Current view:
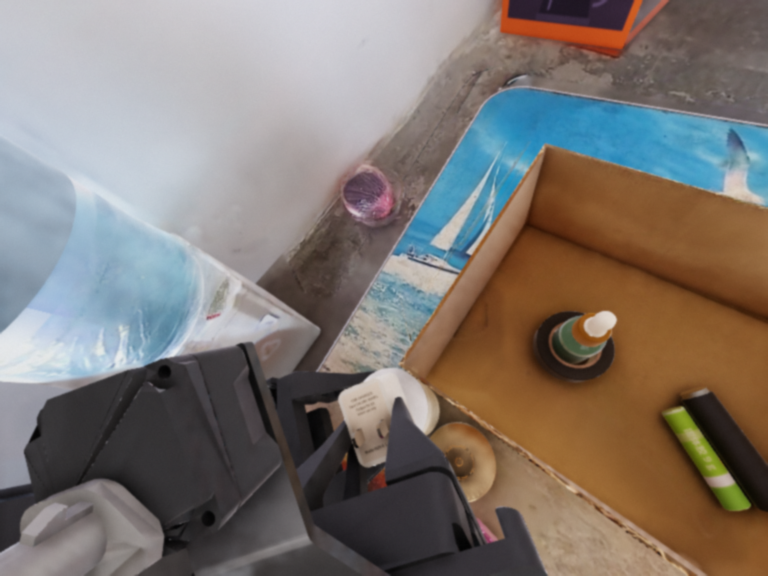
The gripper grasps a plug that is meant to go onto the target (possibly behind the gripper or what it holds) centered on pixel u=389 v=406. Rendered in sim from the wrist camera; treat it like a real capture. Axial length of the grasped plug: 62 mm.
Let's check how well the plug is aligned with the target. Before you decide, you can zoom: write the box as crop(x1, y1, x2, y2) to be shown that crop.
crop(330, 340, 490, 500)
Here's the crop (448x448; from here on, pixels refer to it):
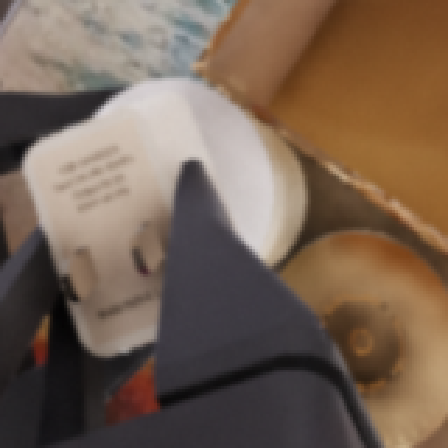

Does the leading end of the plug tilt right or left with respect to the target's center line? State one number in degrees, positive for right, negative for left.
-2

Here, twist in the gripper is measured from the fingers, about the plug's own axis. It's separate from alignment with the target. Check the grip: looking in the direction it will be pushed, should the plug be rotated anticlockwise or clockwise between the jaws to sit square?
It should be rotated clockwise between the jaws.

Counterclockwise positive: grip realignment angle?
-2°

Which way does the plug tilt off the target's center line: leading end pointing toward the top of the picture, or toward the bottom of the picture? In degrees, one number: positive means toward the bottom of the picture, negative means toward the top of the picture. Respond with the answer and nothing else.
-10

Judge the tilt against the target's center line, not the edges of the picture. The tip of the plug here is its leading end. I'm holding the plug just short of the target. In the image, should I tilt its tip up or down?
Down

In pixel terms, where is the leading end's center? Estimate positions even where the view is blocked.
(162, 186)

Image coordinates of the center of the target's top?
(166, 186)

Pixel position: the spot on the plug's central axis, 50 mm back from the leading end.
(111, 232)

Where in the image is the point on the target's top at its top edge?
(165, 77)

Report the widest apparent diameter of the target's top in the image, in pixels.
226 px

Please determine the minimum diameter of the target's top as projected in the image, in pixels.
205 px

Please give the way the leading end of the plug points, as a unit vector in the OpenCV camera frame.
[0.20, 0.19, 0.96]

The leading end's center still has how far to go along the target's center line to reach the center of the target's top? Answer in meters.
Hard to tell when looking along the axis: roughly 0.0000 to 0.0230 m. A look from the side would help.

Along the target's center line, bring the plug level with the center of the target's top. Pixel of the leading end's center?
(167, 187)

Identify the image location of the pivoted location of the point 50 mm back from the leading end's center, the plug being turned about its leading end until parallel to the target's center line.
(100, 178)

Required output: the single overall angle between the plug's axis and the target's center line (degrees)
11 degrees
